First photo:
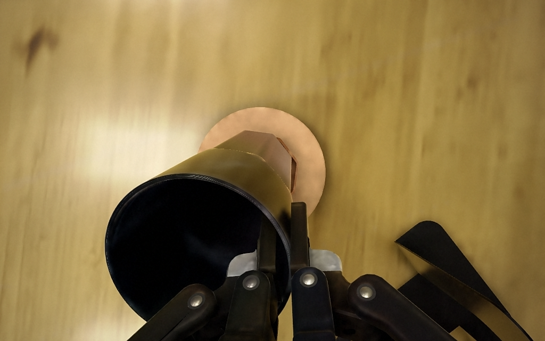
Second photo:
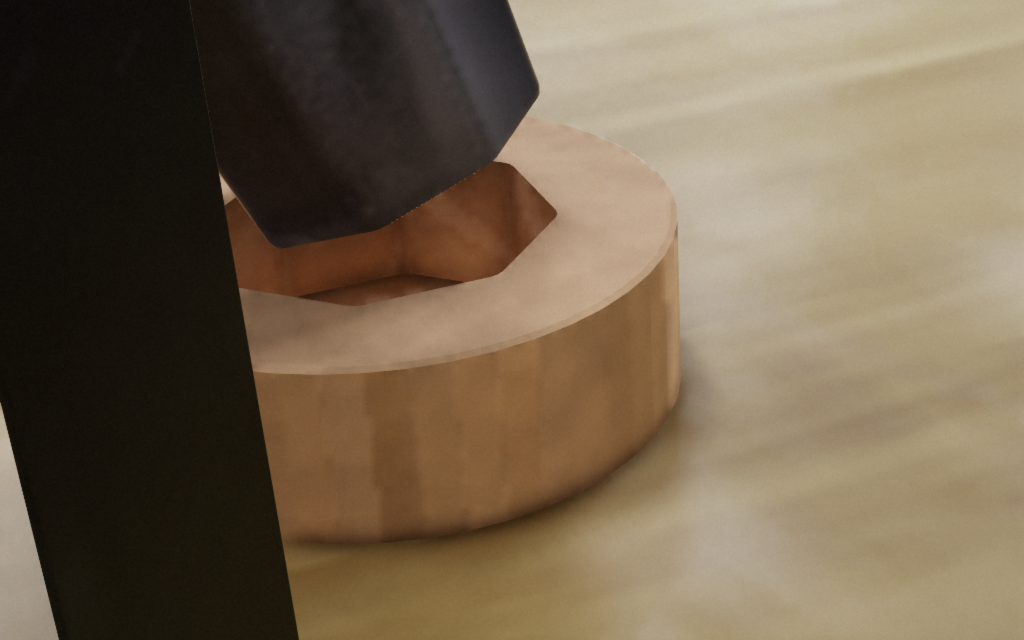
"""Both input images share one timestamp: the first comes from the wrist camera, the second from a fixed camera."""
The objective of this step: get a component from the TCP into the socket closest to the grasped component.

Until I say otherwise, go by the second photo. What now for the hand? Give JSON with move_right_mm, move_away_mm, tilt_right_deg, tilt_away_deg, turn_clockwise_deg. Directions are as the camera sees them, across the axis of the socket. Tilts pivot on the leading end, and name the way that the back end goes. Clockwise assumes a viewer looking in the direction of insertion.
{"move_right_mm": -4.1, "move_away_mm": -4.4, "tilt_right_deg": 21, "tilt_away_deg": 0, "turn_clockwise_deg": 0}
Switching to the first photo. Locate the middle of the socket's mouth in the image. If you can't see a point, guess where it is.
(259, 172)
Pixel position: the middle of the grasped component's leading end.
(255, 164)
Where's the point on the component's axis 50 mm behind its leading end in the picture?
(240, 190)
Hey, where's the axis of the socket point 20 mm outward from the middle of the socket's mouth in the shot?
(258, 172)
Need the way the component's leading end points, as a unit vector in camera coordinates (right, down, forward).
[0.14, -0.32, 0.94]
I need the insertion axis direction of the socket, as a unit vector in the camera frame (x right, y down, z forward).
[0.00, 0.01, 1.00]
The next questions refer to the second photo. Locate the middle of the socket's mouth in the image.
(375, 220)
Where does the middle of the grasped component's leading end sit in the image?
(394, 156)
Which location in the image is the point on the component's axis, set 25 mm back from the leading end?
(323, 25)
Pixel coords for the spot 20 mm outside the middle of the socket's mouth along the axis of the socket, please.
(363, 106)
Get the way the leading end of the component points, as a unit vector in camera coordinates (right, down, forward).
[0.42, 0.79, 0.46]
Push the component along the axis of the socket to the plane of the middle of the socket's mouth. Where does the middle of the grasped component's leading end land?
(399, 207)
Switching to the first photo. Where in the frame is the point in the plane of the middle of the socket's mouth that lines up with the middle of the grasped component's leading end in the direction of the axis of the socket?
(256, 165)
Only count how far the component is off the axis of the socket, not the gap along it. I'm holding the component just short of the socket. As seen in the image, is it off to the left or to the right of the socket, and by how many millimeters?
To the left, 3 mm
